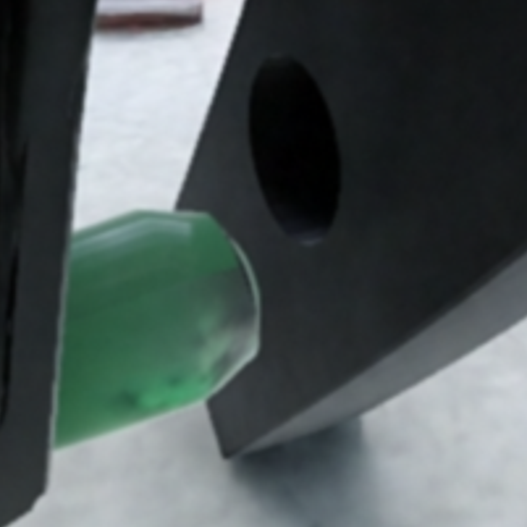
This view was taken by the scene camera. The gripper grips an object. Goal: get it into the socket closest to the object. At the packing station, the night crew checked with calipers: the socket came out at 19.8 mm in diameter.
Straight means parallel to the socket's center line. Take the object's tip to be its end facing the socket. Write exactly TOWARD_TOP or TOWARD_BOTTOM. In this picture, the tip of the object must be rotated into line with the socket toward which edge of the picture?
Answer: TOWARD_BOTTOM

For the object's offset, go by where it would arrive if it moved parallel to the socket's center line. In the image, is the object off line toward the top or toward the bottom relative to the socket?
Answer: Toward the bottom

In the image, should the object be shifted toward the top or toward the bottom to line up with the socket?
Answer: Toward the top

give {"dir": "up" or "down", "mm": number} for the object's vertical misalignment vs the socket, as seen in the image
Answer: {"dir": "down", "mm": 11}

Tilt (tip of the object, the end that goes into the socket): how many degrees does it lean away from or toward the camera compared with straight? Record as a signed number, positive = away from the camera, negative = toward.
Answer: -5°

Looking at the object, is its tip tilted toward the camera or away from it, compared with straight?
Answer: toward

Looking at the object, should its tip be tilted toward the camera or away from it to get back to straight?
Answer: away

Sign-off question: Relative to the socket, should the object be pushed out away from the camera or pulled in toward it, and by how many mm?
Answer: Out away from the camera, 5 mm

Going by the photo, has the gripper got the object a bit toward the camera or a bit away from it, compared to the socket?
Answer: A bit toward the camera, 5 mm.
